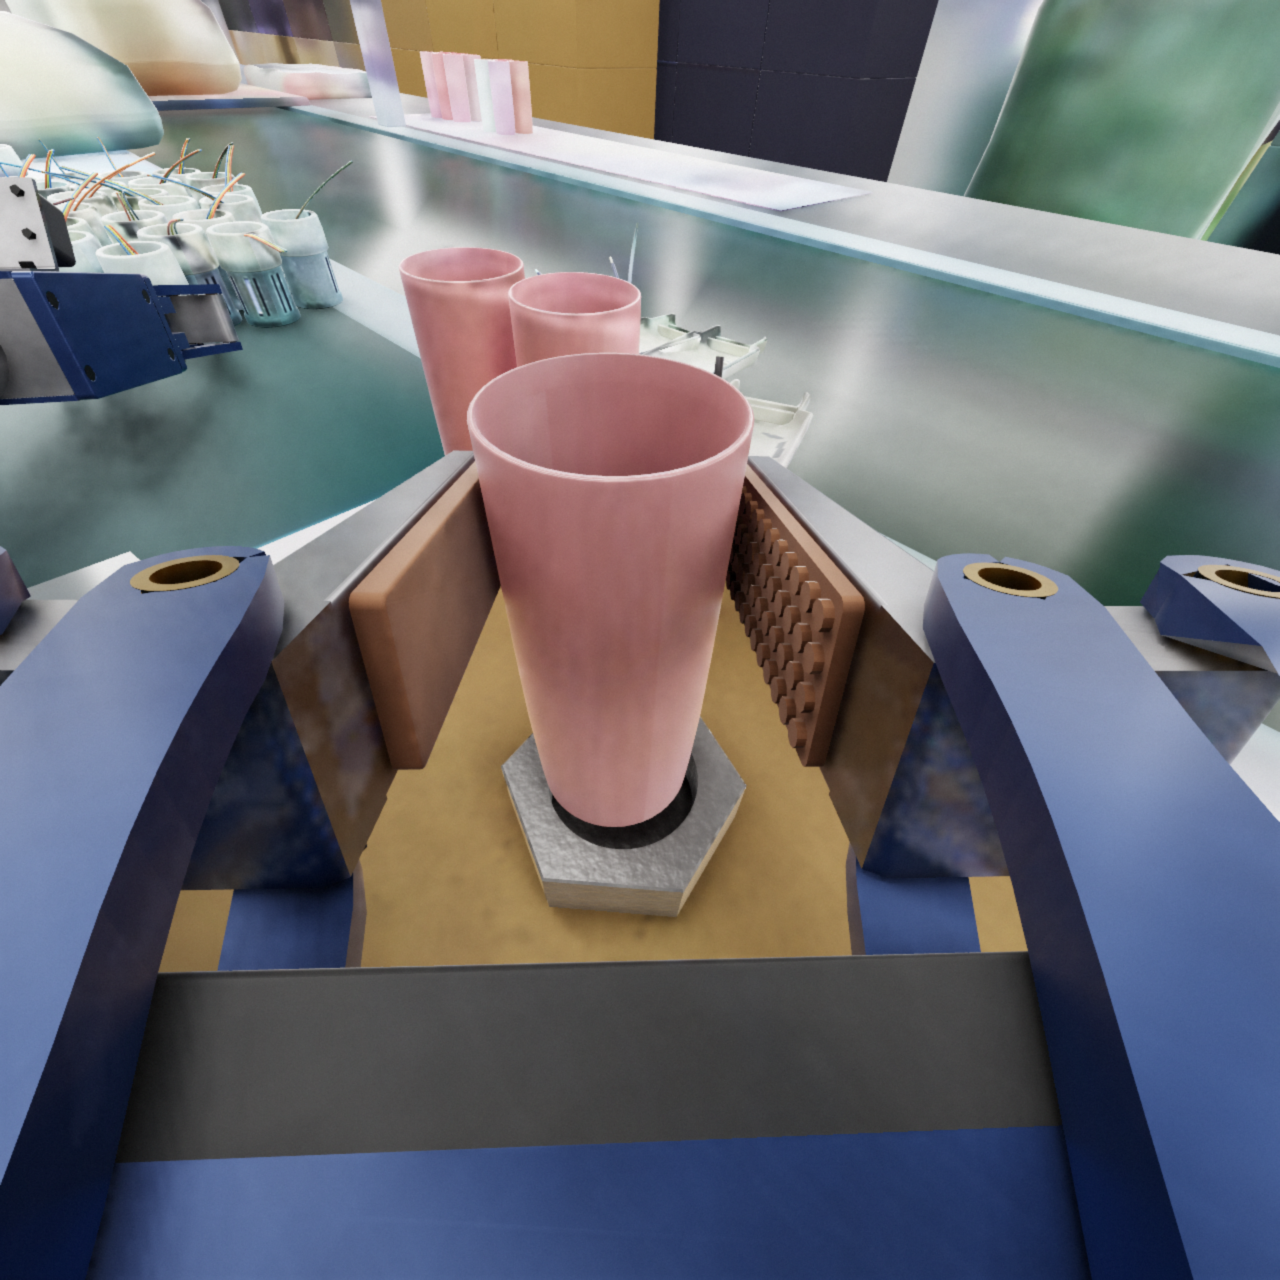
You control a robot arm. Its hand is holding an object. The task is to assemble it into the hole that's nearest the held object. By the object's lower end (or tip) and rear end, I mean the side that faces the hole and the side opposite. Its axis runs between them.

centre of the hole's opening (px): (623, 774)
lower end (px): (615, 761)
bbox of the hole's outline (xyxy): [548, 712, 697, 849]
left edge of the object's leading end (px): (545, 761)
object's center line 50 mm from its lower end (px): (614, 623)
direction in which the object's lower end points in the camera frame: [-0.03, 0.68, 0.73]
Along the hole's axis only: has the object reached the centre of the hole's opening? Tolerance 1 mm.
yes
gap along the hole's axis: 0 mm
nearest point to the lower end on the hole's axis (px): (623, 774)
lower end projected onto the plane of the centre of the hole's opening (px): (615, 762)
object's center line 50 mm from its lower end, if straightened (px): (616, 627)
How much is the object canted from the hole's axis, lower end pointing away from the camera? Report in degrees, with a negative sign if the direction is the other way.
-1.1
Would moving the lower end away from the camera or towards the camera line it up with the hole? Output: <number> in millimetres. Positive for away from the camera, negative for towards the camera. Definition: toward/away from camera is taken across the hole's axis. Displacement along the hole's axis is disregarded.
-4
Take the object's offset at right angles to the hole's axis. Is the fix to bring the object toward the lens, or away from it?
Toward the lens, 4 mm.
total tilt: 1.2 degrees
